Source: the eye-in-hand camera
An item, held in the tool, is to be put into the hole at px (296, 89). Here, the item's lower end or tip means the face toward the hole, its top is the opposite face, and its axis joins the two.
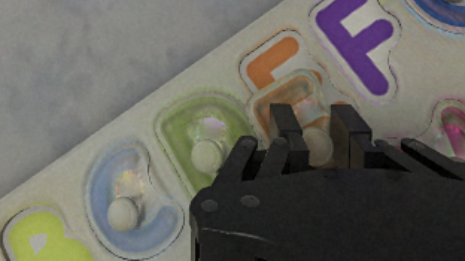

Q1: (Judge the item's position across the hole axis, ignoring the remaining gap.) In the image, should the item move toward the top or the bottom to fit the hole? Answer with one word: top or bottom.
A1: top
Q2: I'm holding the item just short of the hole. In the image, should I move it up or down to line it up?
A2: up
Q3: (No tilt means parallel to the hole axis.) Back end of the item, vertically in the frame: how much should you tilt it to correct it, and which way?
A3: 4°, down
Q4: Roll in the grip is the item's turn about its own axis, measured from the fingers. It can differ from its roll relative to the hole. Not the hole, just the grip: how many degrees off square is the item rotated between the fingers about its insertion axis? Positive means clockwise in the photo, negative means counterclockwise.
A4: -31°
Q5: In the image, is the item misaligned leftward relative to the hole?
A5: No
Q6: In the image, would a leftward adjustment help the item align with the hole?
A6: Yes
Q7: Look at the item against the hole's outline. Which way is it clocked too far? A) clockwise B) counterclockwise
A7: A
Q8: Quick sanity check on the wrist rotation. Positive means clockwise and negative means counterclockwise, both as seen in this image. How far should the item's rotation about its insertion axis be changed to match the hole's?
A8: -4°
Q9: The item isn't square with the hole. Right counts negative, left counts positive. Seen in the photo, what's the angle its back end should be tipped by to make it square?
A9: 15°
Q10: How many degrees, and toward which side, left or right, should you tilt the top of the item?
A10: 15 degrees, left
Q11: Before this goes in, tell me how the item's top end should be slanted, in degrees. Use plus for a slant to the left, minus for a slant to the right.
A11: +15°
